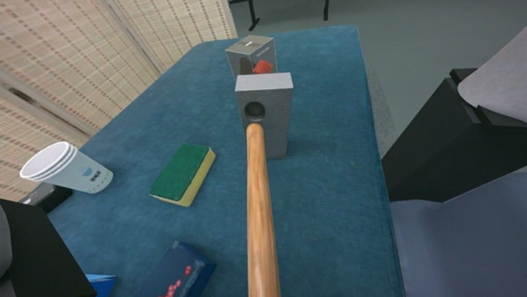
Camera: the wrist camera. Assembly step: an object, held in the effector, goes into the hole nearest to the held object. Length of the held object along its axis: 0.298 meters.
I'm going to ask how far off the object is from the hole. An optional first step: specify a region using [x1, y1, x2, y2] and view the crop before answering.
[200, 80, 340, 220]
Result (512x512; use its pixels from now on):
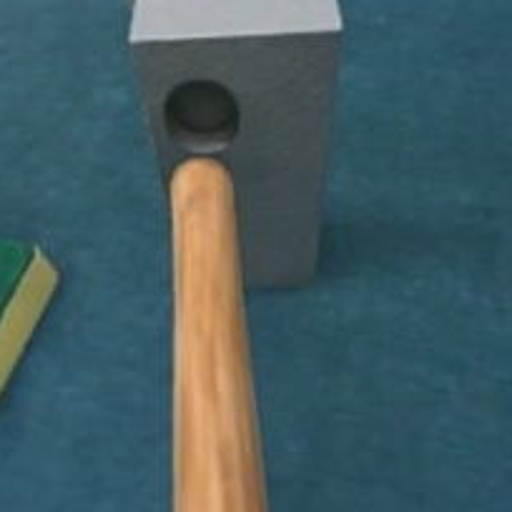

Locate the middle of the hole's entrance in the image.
(201, 118)

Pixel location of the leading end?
(202, 186)

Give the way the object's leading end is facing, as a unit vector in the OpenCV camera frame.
[-0.08, -0.74, 0.67]

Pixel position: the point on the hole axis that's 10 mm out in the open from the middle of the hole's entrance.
(201, 137)

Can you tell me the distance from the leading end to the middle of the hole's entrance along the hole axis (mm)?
22

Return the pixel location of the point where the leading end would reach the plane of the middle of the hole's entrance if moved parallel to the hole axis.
(203, 142)

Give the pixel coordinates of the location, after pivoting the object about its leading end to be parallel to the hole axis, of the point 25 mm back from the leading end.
(200, 243)

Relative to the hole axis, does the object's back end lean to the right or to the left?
right

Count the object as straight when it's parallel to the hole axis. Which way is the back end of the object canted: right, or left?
It's canted right.

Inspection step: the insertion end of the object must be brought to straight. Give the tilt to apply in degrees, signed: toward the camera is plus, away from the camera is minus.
5°

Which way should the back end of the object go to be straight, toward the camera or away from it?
Away from the camera, by 5°.

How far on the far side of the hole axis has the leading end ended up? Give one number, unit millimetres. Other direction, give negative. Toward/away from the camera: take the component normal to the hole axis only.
11

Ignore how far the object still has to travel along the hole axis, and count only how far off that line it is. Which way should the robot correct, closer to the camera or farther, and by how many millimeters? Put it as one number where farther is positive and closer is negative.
-11 mm
